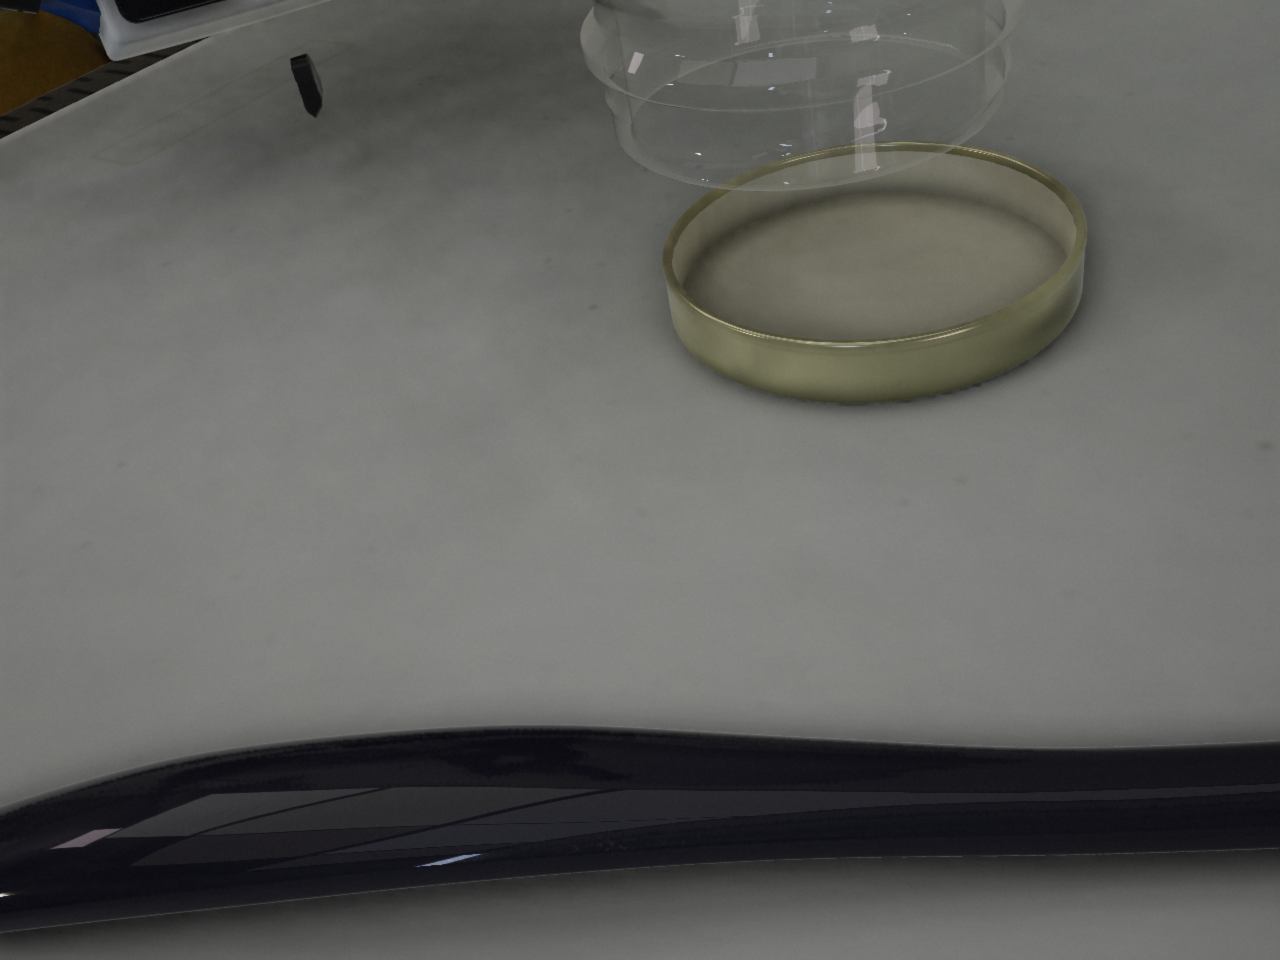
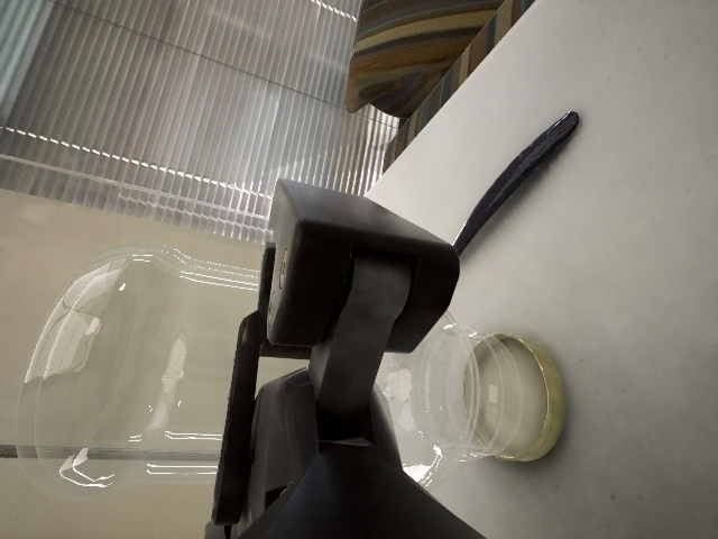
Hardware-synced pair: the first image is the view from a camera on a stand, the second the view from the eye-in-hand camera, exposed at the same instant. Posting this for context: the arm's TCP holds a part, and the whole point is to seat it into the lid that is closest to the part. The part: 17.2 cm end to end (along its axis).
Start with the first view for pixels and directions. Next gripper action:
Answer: Shift the part 8.4 mm to the right and 3.9 mm nearer to the camera. Then guide it straight in.
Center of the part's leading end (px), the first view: (805, 107)
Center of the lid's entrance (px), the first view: (867, 230)
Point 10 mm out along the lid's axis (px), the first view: (865, 172)
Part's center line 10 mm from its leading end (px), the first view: (800, 42)
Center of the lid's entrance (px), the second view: (498, 392)
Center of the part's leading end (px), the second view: (479, 390)
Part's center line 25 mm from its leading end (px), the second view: (437, 386)
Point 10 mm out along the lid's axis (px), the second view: (483, 390)
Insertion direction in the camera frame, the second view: [0.94, 0.20, 0.29]
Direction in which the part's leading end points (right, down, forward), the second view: [0.94, 0.19, 0.29]
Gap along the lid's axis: 19.9 mm
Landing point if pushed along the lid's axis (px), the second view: (510, 393)
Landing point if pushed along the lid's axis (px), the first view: (814, 224)
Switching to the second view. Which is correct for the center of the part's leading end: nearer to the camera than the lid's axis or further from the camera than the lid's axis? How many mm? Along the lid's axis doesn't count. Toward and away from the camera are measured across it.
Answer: 9.2 mm nearer
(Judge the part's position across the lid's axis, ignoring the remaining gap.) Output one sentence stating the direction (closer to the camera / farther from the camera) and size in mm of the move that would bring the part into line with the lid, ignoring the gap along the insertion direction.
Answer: Move it 9.2 mm farther from the camera.
